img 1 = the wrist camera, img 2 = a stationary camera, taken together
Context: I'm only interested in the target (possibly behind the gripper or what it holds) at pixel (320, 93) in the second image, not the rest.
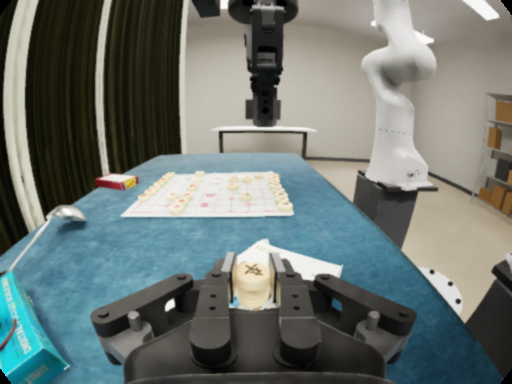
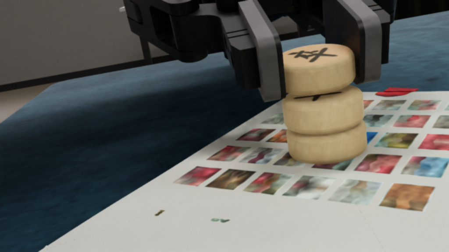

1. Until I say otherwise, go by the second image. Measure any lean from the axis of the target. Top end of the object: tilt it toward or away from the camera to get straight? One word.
away

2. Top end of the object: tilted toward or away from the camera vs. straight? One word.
toward

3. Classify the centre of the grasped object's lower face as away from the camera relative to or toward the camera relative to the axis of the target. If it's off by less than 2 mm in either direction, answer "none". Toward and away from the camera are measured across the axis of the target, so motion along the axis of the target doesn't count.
away

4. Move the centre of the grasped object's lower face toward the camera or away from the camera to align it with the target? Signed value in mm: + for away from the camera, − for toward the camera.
-3.7
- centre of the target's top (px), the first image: (252, 280)
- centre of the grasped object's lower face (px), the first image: (252, 281)
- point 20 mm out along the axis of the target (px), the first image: (252, 259)
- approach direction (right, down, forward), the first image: [0.00, 0.94, 0.34]
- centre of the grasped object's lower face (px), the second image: (315, 82)
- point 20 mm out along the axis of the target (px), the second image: (313, 30)
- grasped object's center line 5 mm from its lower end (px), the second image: (314, 68)
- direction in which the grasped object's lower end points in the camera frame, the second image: [0.17, 0.91, 0.38]
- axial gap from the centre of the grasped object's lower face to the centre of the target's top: 2.7 mm
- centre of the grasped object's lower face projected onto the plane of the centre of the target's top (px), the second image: (316, 90)
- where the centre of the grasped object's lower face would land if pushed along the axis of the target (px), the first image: (252, 283)
